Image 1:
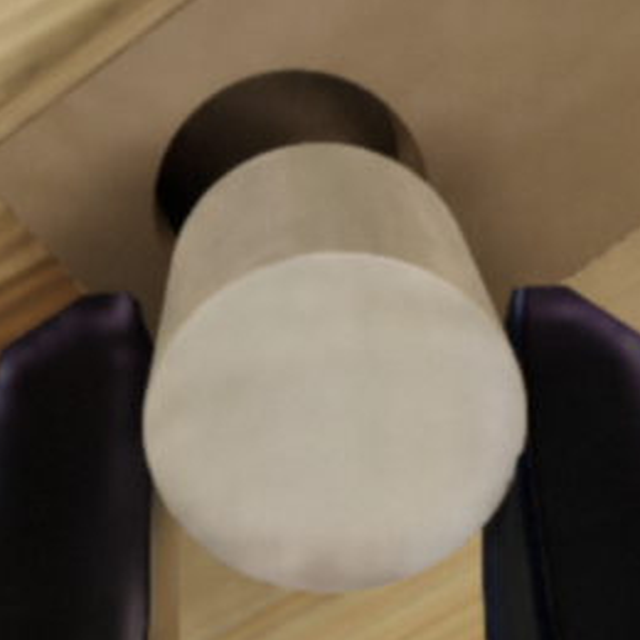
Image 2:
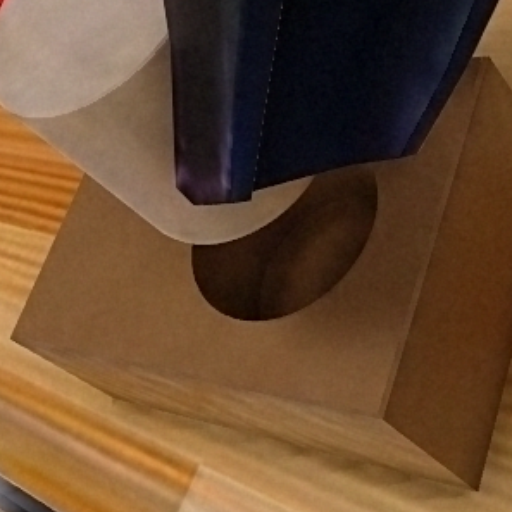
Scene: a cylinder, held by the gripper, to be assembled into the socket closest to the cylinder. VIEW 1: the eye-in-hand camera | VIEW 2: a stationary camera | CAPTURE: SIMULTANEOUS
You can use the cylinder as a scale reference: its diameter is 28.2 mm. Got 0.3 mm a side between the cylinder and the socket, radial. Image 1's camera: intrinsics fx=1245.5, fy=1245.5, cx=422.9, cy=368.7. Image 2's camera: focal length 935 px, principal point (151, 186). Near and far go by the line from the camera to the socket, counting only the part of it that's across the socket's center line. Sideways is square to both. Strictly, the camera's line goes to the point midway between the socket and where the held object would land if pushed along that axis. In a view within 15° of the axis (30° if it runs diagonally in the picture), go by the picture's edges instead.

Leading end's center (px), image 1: (322, 287)
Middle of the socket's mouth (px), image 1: (295, 209)
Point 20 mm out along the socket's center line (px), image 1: (320, 273)
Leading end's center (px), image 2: (231, 143)
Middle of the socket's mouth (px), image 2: (278, 222)
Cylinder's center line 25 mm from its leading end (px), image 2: (114, 26)
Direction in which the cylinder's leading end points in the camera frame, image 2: [0.56, 0.46, 0.69]
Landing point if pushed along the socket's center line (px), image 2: (293, 202)
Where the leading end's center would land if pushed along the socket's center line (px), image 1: (303, 239)
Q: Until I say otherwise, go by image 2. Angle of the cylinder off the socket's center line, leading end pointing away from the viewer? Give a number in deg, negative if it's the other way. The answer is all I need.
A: 5
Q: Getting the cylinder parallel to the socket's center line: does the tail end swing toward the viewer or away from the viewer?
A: Away
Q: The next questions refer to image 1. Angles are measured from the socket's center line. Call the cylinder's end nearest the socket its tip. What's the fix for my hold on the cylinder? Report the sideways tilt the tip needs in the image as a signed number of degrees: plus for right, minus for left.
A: -5°
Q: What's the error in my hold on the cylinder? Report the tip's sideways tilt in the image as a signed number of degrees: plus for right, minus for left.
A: 5°
